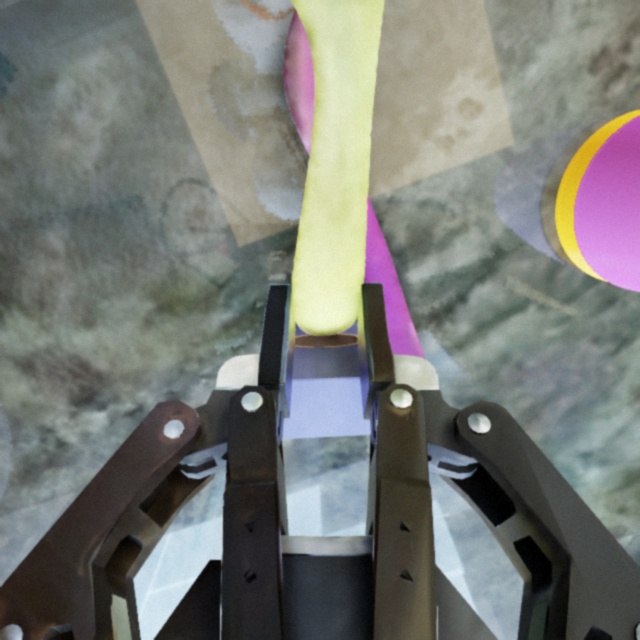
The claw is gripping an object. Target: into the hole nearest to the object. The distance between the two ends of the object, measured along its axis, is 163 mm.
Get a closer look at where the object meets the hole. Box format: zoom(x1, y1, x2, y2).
zoom(150, 90, 510, 450)
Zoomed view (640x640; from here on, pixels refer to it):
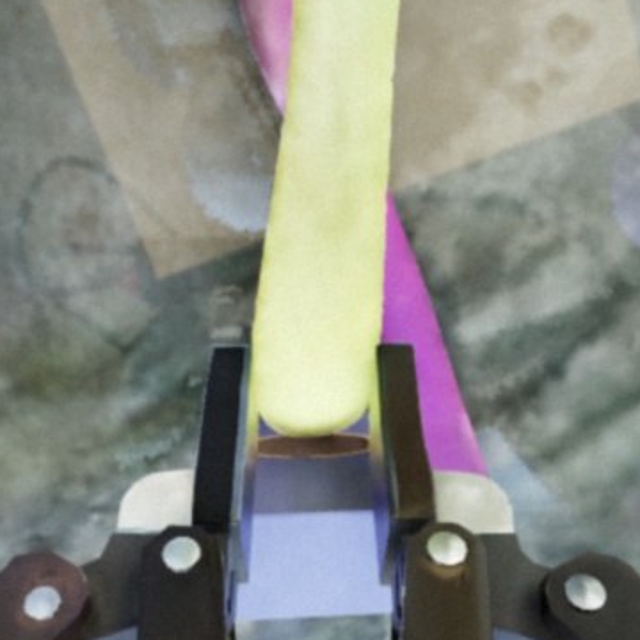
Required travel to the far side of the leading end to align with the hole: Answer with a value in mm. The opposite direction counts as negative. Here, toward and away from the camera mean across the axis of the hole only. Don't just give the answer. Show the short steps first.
Leading end at (311, 434), hole at (311, 445)
Gap along the axis ≈ 3.4 mm
Pushed straight in, it lands at (310, 445)
Its miss has a component of 0.2 px to the near side
Scale that way ≈ 3.76 px/mm
Offset = 0.2 / 3.76 = 0.1 mm
So: 0.1
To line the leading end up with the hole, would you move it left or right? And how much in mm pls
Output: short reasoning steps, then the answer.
Leading end at (311, 434), hole at (311, 445)
Gap along the axis ≈ 3.4 mm
Pushed straight in, it lands at (310, 445)
Its miss has a component of 1.1 px left
Scale that way ≈ 4.95 px/mm
Offset = 1.1 / 4.95 = 0.2 mm
So: Right, 0.2 mm
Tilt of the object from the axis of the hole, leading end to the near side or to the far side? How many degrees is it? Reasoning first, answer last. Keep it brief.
Leading end at (311, 434)
50 mm back along its center line: (321, 240)
If it were straight, that would be at (328, 221)
The difference has a component of 18.2 px to the near side
At about 3.82 px/mm, that's 18.2 / 3.82 = 4.8 mm
Its back end leans asin(4.8 / 50) = 6° that way, so its leading end points to the far side
So: Far side, 6 degrees
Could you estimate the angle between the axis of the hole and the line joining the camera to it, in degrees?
41 degrees
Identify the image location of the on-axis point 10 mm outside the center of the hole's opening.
(314, 411)
